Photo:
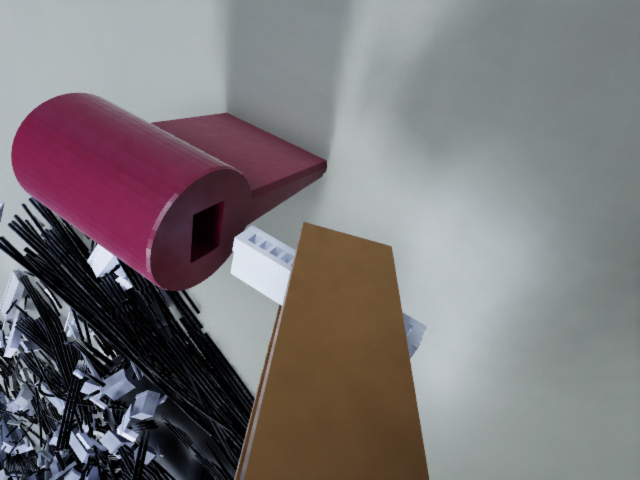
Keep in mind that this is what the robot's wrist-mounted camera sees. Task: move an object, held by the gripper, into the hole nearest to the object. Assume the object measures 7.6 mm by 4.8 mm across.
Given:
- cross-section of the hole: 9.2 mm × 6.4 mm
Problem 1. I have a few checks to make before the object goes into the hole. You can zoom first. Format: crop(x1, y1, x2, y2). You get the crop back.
crop(140, 140, 310, 310)
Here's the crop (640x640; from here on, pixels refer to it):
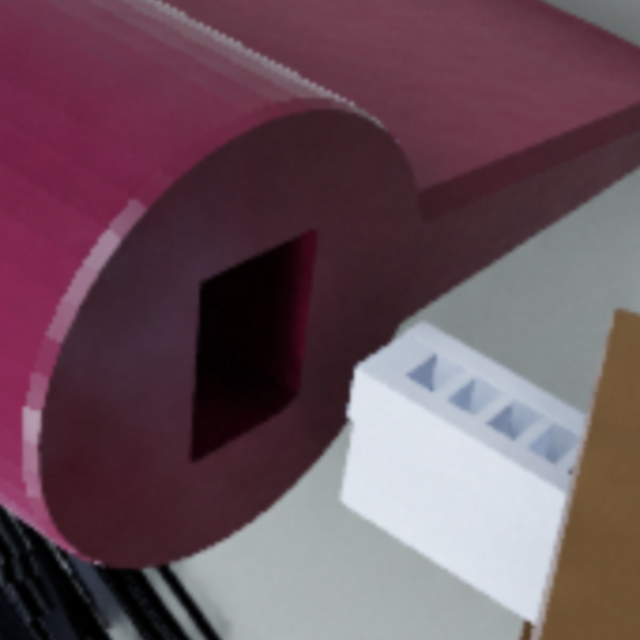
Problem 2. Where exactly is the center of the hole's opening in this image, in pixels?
x=253, y=346
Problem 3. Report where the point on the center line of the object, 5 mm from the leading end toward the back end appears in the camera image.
x=469, y=464
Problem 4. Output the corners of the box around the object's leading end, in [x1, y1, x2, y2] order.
[330, 317, 423, 498]
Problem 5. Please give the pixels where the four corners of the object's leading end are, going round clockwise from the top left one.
x=351, y=364, x=423, y=317, x=398, y=447, x=330, y=498
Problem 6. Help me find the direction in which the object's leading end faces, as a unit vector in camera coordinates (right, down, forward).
[-0.84, -0.47, 0.25]
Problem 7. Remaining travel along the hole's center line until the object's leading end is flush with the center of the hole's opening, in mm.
3.7 mm
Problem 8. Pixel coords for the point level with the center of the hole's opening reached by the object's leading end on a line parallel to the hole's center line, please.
x=311, y=368
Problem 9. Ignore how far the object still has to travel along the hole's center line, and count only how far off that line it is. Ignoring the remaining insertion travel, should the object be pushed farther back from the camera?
No.
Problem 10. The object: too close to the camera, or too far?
Too far
